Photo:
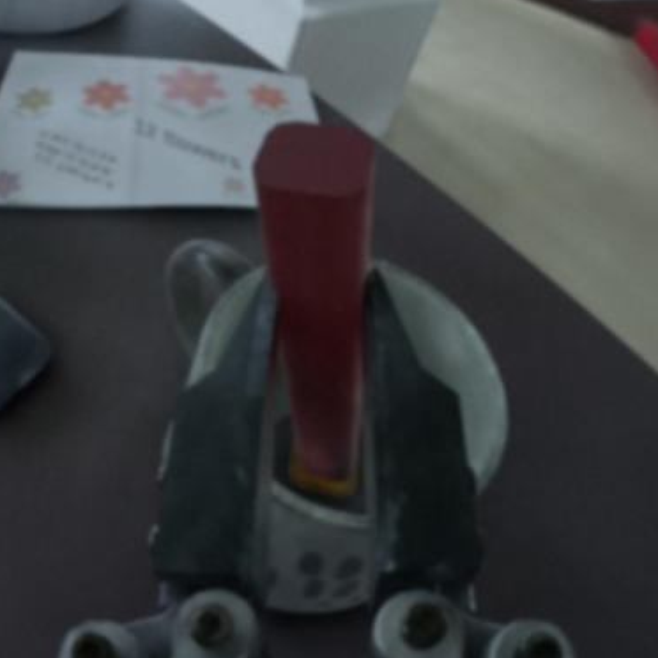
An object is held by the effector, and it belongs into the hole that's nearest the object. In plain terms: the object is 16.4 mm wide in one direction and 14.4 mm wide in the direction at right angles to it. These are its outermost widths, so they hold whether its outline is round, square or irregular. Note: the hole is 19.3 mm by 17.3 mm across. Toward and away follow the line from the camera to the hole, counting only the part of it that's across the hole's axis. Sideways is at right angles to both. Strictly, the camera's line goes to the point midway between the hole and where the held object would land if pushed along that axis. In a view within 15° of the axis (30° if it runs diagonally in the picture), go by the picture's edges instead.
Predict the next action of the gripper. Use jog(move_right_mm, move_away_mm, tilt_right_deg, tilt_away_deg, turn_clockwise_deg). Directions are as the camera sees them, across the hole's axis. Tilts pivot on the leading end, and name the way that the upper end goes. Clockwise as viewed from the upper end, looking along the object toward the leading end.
jog(0.2, 7.5, 11, 13, -5)
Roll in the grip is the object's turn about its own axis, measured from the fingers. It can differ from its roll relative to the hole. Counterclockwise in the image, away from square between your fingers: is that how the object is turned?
No
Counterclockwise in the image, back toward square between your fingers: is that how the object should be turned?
Yes
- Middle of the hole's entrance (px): (324, 464)
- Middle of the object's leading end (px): (328, 457)
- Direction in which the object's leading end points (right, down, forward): [-0.05, 0.53, 0.85]
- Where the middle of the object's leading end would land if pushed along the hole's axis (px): (313, 480)
